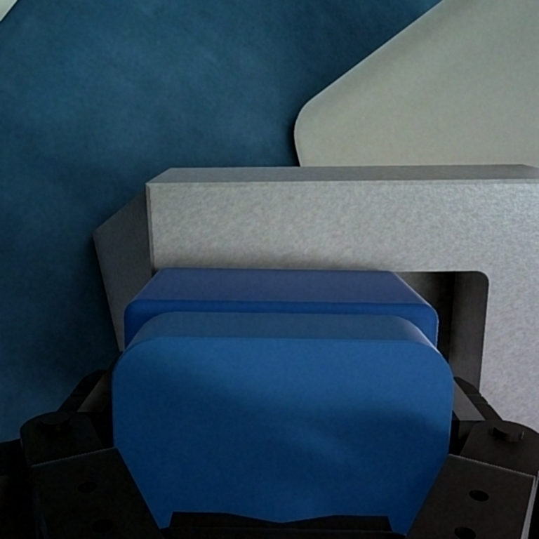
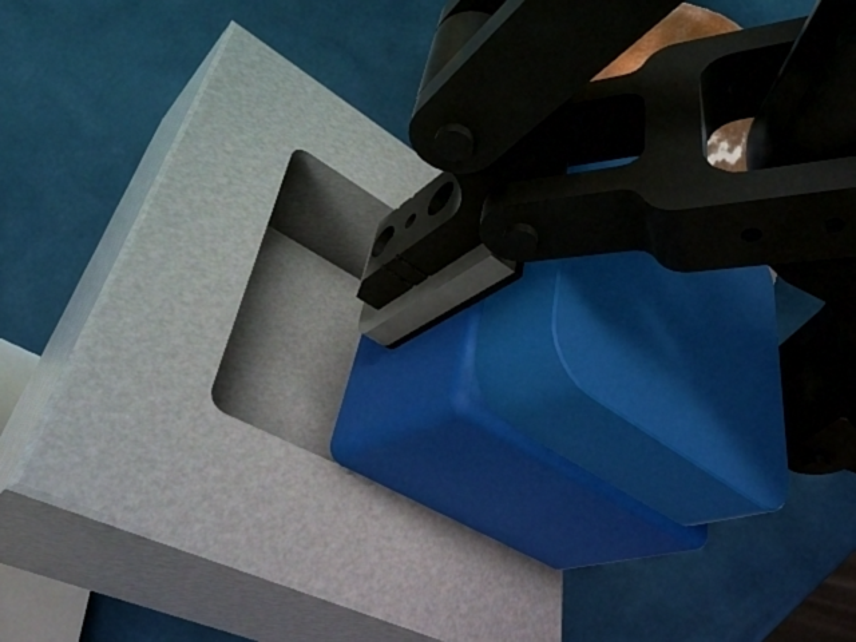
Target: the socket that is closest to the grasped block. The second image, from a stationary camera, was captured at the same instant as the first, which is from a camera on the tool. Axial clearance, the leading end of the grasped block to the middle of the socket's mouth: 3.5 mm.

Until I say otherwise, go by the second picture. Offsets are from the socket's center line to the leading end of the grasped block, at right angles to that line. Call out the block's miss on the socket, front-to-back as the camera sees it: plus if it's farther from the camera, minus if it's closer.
+13.3 mm
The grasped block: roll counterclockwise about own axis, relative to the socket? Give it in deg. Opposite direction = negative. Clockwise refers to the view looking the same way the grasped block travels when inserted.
-2
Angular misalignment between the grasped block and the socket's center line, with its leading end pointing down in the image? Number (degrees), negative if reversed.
-2
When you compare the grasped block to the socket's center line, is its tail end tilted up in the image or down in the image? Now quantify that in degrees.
Down, 2°
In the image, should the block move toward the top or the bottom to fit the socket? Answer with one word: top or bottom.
top
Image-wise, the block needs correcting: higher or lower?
Higher
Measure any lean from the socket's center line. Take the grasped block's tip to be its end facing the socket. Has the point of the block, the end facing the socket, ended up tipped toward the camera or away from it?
Away from it
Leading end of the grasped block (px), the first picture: (275, 384)
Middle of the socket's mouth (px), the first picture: (359, 388)
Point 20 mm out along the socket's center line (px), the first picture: (371, 424)
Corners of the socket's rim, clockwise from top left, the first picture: (235, 273), (490, 270), (470, 491), (241, 494)
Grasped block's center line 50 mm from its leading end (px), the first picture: (280, 484)
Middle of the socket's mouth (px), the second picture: (391, 333)
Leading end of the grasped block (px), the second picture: (479, 385)
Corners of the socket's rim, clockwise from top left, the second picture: (295, 143), (511, 287), (492, 534), (205, 404)
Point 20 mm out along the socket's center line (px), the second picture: (450, 295)
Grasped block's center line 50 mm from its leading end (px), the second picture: (663, 307)
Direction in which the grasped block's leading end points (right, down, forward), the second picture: [-0.62, 0.34, 0.71]
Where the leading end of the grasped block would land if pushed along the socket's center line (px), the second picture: (469, 390)
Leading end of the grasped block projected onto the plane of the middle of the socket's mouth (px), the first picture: (275, 379)
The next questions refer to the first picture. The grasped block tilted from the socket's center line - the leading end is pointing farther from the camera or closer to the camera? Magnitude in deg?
Farther, 4°
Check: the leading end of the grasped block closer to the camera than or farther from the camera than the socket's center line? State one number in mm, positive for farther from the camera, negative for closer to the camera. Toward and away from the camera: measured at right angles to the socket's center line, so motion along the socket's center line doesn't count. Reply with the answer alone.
-7.2
